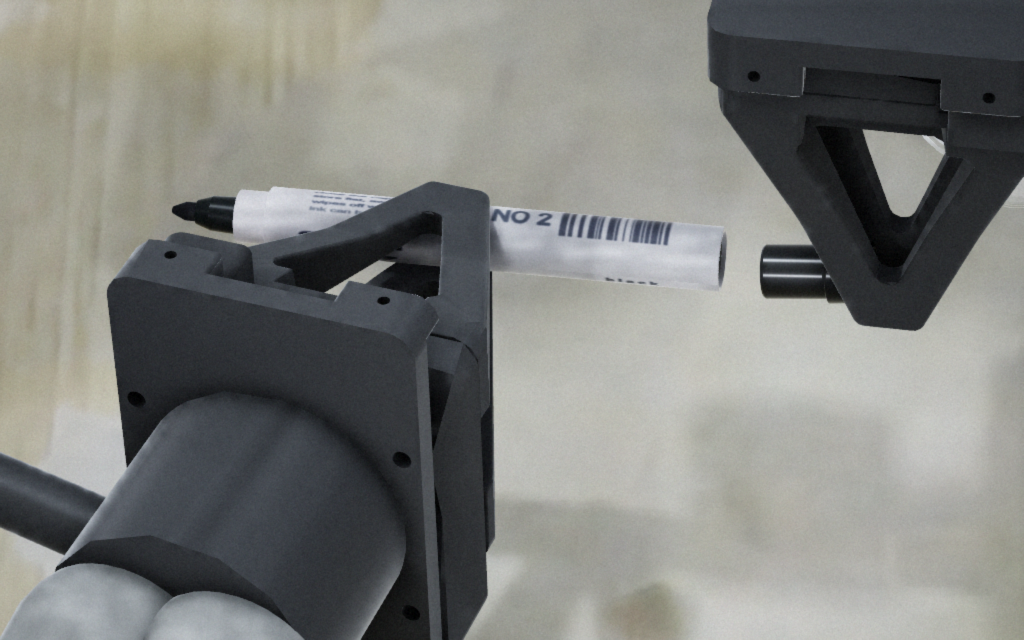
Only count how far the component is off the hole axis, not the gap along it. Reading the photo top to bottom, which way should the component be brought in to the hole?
Toward the top

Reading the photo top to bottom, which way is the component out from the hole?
Toward the bottom

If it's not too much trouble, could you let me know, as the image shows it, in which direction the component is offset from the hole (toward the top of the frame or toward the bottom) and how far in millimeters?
Toward the bottom of the frame, 2 mm

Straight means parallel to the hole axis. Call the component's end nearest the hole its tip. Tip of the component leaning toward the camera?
No

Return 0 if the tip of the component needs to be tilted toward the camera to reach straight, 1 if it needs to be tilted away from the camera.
0

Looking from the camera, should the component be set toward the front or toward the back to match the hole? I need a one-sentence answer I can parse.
It should be set toward the front.

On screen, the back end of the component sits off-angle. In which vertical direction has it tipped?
Up

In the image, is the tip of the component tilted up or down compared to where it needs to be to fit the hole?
down
